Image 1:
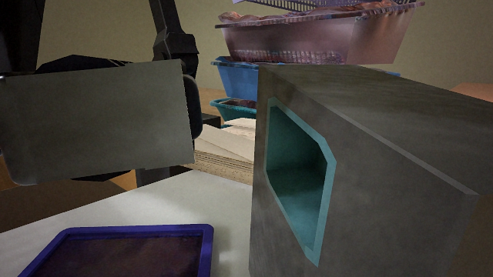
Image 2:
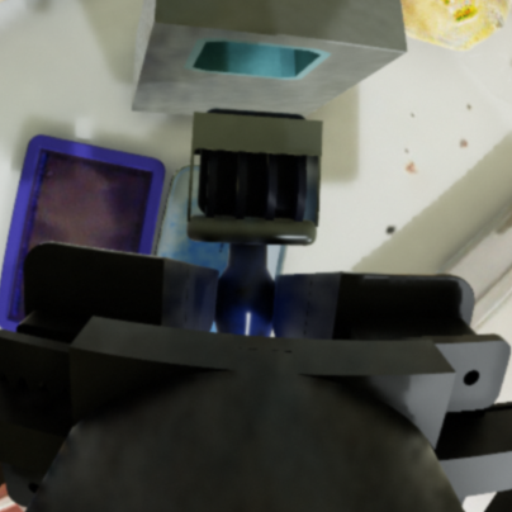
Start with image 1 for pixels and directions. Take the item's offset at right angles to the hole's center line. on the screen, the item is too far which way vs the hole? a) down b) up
b
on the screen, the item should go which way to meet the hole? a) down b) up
a
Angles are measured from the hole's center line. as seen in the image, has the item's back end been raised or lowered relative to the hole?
it's been lowered.
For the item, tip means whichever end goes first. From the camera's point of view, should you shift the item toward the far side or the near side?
The far side
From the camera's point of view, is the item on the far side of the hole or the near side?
The near side
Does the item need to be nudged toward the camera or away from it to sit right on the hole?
Away from it
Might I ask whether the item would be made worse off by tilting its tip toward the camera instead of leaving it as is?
Yes
